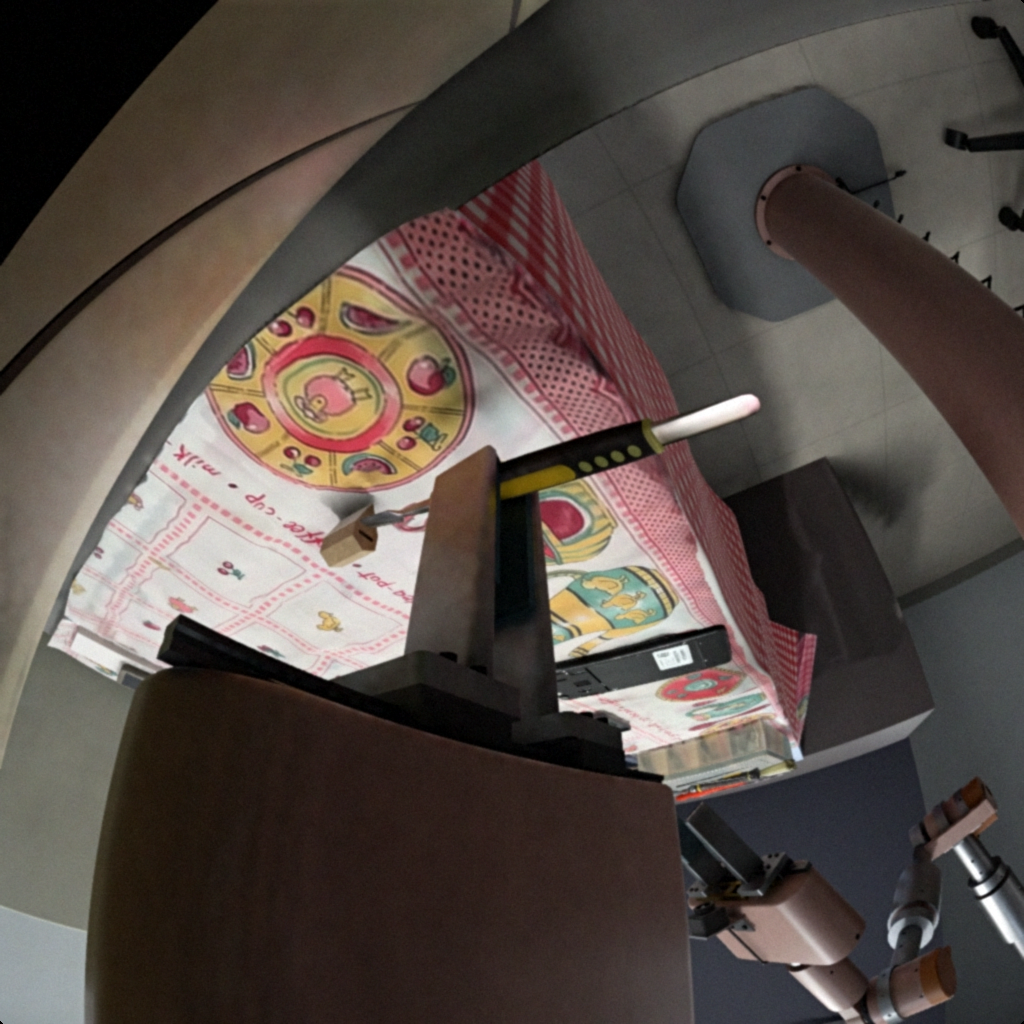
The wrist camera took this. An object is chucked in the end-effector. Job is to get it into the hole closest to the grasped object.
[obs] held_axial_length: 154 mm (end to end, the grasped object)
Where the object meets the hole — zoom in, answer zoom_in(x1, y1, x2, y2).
zoom_in(310, 460, 420, 570)
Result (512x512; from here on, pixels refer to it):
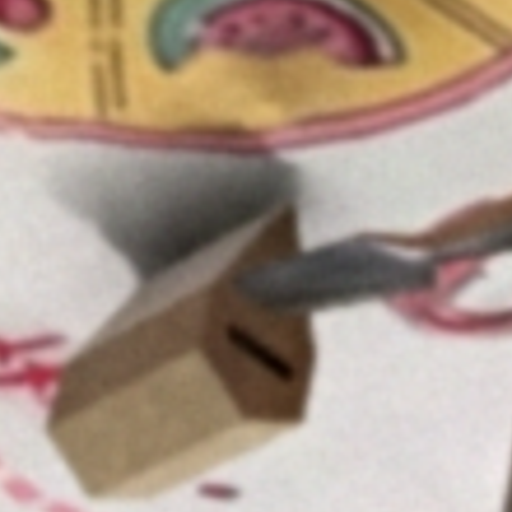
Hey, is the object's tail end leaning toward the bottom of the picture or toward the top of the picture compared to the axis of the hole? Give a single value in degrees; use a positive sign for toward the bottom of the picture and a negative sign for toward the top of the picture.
6
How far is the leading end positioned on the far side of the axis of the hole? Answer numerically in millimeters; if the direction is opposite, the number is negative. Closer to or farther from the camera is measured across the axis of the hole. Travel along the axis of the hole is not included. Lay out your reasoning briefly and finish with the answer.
Leading end at (250, 300), hole at (259, 352)
Gap along the axis ≈ 5.0 mm
Pushed straight in, it lands at (213, 320)
Its miss has a component of 26.0 px to the near side
Scale that way ≈ 7.3 px/mm
Offset = 26.0 / 7.3 = 3.6 mm
=> -3.6
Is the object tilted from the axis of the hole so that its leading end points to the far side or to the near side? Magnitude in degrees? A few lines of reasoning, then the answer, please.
If it were straight, the object would be seen about 49° from end-on
It's seen about 35° from end-on
Its tail end leans 49 - 35 = 14° to the near side, so its leading end points to the far side
=> 14 degrees to the far side
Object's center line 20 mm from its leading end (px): (382, 256)
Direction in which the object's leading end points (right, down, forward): [-0.76, 0.20, 0.62]
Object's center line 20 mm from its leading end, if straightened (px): (410, 215)
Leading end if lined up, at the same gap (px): (296, 333)
